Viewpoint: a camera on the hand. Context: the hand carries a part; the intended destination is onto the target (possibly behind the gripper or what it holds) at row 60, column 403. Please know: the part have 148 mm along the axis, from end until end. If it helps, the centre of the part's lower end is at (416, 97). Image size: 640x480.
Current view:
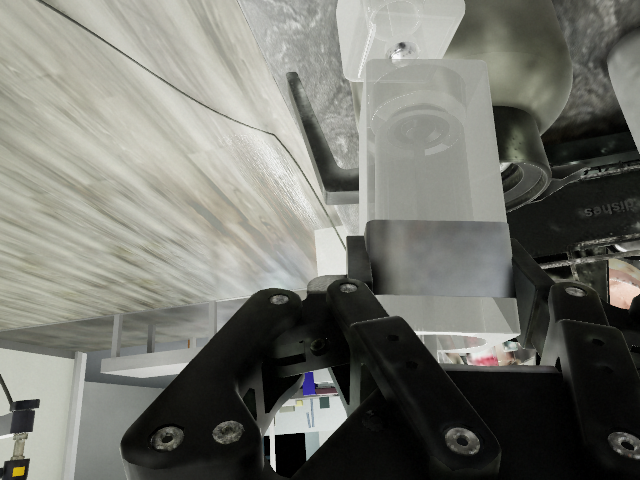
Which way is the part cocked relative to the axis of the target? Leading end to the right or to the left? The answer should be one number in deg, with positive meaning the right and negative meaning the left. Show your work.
Leading end at (416, 97)
50 mm back along its center line: (422, 202)
If it were straight, that would be at (436, 200)
The difference has a component of 13.9 px to the left
At about 2.63 px/mm, that's 13.9 / 2.63 = 5.3 mm
Its rear end leans asin(5.3 / 50) = 6° that way, so its leading end points to the right
=> +6
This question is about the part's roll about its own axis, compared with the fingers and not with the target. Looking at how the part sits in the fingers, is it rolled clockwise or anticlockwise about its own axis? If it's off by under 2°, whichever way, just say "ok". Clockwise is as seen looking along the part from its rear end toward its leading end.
ok
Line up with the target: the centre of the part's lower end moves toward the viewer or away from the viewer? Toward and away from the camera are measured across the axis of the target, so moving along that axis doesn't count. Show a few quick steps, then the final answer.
Leading end at (416, 97), target at (403, 60)
Gap along the axis ≈ 25.1 mm
Pushed straight on, it lands at (407, 52)
Its miss has a component of 6.3 px toward the viewer
Scale that way ≈ 1.54 px/mm
Offset = 6.3 / 1.54 = 4.1 mm
=> Away
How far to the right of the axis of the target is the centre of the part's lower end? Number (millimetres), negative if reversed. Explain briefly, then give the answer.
Leading end at (416, 97), target at (403, 60)
Gap along the axis ≈ 25.1 mm
Pushed straight on, it lands at (407, 52)
Its miss has a component of 5.8 px to the right
Scale that way ≈ 2.27 px/mm
Offset = 5.8 / 2.27 = 2.6 mm
=> +2.6
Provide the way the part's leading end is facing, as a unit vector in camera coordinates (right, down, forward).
[0.03, -0.93, 0.36]
